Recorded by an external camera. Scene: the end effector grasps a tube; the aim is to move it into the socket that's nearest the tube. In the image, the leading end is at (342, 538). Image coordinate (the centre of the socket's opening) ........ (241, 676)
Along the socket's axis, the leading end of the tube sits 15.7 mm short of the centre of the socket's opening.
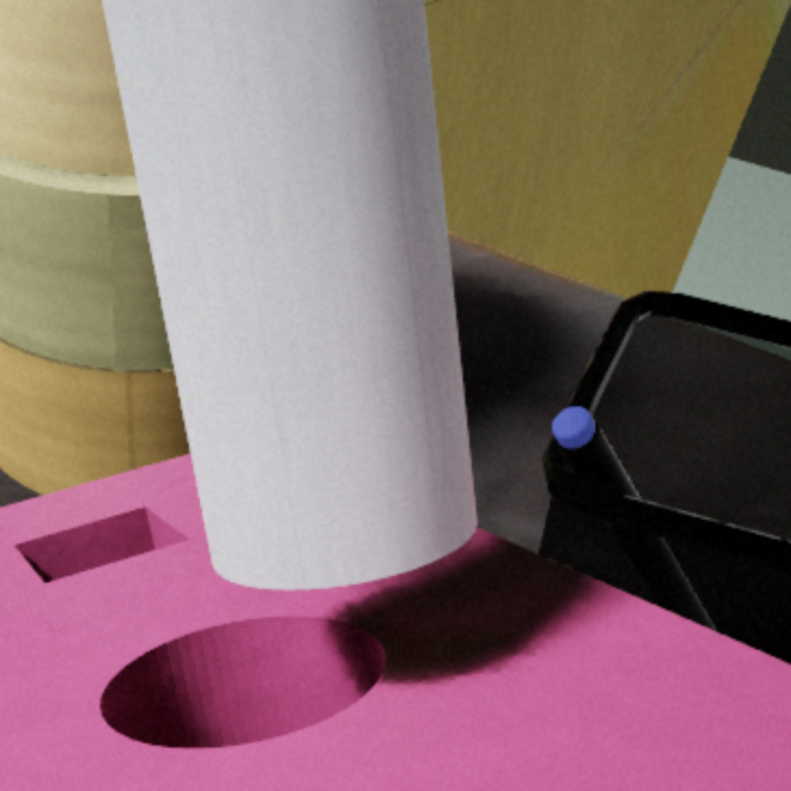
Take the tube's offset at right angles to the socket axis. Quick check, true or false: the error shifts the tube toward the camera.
True

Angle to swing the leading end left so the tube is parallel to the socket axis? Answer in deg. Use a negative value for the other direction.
0

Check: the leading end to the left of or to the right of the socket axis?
Right

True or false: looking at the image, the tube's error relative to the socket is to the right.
True

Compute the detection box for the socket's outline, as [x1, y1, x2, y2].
[100, 616, 385, 748]

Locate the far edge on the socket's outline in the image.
(237, 621)

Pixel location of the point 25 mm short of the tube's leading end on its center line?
(307, 306)

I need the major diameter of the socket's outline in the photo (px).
289

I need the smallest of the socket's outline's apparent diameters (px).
122

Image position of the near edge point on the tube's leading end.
(357, 583)

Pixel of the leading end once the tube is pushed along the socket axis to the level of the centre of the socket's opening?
(361, 666)

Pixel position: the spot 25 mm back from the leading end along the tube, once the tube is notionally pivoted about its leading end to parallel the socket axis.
(307, 307)

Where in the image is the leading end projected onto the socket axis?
(216, 552)
